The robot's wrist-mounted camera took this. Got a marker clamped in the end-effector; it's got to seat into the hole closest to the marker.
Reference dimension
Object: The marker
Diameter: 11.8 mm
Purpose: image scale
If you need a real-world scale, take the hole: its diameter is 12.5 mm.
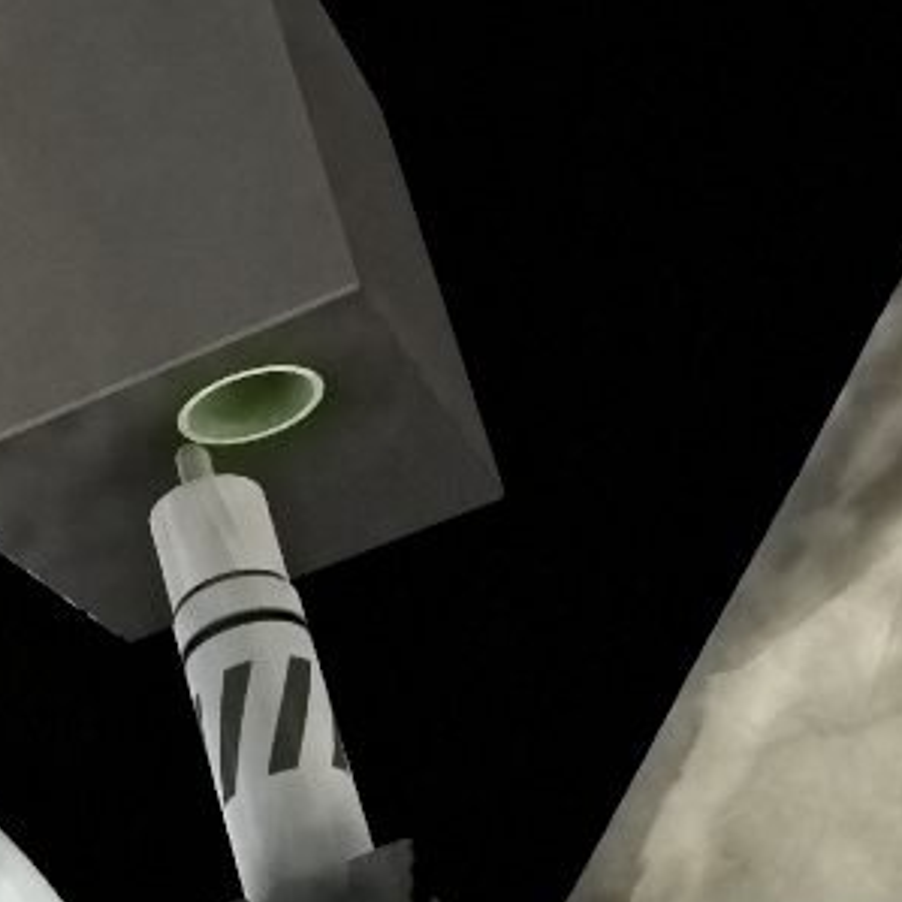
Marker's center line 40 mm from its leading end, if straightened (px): x=298, y=837
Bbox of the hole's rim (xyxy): [187, 371, 314, 439]
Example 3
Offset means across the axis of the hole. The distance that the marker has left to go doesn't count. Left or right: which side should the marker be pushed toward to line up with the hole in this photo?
right
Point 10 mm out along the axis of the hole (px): x=278, y=499
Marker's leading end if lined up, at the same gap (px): x=256, y=425
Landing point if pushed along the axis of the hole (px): x=183, y=426
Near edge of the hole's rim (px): x=243, y=376
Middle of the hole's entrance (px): x=250, y=406
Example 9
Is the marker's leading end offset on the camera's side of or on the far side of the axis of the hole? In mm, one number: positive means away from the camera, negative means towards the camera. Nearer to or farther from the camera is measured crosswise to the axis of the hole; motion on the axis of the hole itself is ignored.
0.0
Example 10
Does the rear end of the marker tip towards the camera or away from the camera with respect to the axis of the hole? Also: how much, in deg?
Towards, 8°
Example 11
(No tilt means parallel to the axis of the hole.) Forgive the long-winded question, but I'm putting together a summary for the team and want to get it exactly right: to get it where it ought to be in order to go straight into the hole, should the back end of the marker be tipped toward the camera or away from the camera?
Away
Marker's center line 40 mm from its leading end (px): x=293, y=817
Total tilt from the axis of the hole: 8°
